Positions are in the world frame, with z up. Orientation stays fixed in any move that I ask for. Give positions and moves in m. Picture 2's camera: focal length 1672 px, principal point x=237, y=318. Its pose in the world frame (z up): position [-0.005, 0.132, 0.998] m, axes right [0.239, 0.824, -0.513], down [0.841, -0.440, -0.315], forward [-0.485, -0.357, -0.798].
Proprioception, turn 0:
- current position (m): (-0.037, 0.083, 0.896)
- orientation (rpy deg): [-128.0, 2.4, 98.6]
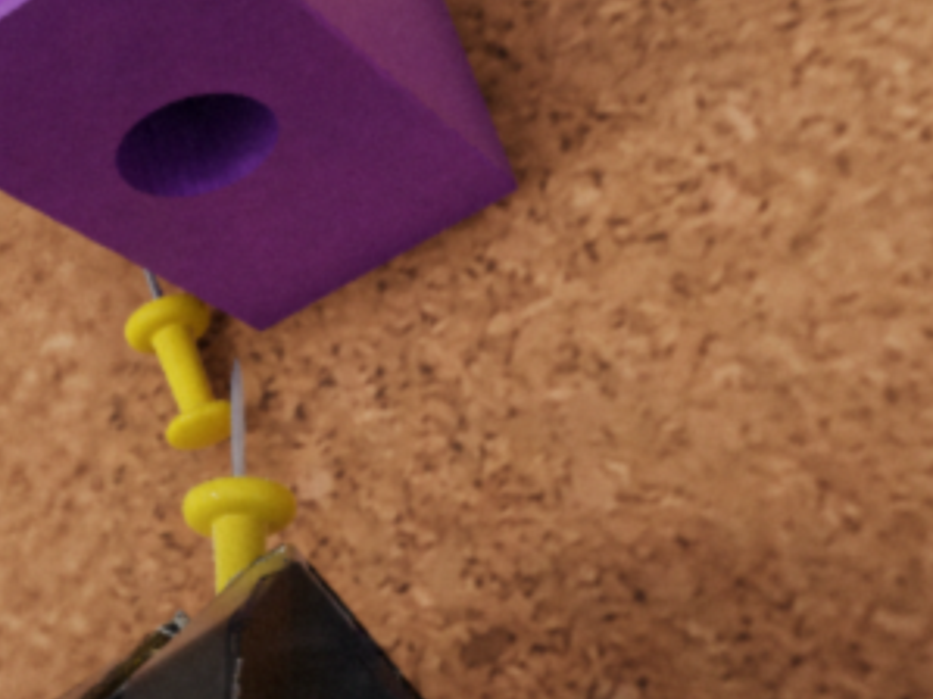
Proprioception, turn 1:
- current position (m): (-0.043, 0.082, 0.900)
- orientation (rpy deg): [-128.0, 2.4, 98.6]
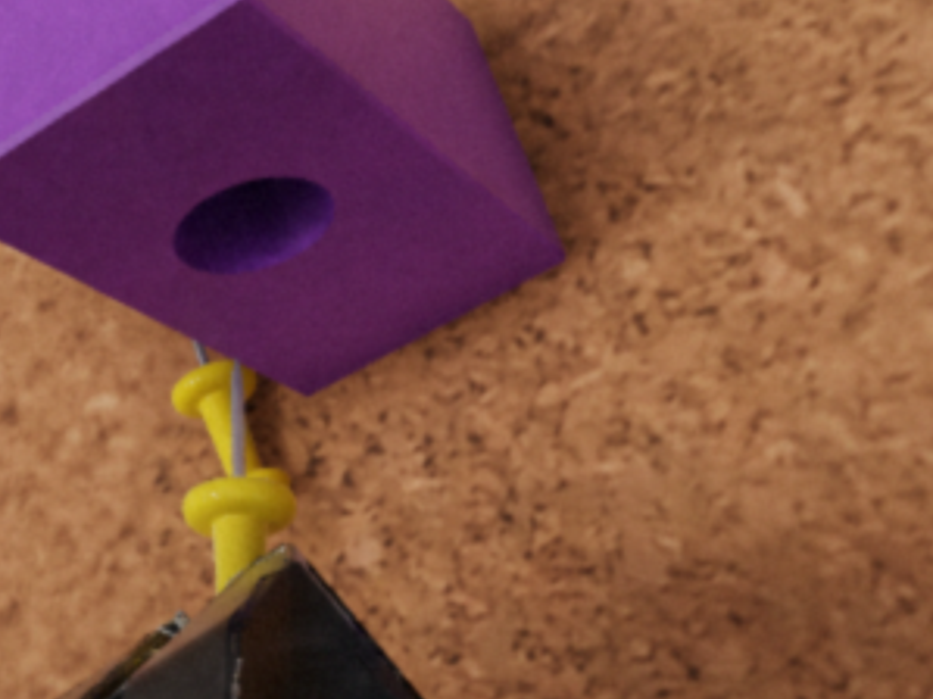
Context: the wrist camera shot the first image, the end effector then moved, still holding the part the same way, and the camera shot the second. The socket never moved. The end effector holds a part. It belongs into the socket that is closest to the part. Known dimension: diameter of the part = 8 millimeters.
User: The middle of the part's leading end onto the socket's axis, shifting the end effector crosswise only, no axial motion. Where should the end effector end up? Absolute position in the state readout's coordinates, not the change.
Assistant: (-0.043, 0.087, 0.901)
